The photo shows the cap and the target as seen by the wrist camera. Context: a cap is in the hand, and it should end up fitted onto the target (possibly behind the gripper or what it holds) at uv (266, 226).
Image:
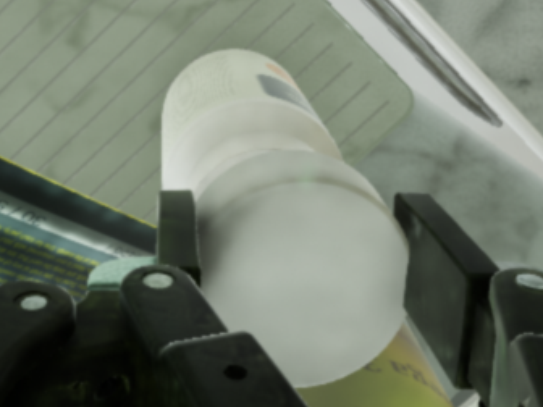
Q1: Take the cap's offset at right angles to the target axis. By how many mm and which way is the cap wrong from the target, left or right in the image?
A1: 2.8 mm right

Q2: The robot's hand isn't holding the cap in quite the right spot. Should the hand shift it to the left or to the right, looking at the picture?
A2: It should shift it to the left.

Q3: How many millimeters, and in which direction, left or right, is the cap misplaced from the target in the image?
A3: 2.8 mm, right

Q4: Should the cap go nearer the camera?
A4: No

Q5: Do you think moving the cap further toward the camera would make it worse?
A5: Yes

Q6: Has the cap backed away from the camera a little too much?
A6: No
